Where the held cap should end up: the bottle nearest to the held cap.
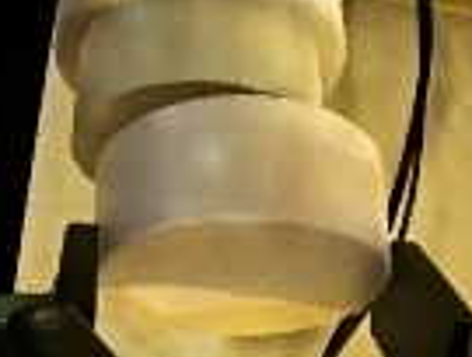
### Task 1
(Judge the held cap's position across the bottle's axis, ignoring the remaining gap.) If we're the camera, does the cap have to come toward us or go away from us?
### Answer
toward us
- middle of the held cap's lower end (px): [239, 174]
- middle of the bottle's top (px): [198, 155]
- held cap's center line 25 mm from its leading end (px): [241, 281]
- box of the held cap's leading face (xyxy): [97, 91, 380, 236]
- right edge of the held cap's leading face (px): [379, 173]
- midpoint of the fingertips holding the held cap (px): [238, 265]
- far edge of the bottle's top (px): [200, 213]
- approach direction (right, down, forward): [0.05, -0.88, 0.47]
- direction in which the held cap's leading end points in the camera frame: [0.03, -0.87, 0.49]
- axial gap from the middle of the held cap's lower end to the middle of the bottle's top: 3.3 mm
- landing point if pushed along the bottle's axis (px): [239, 161]
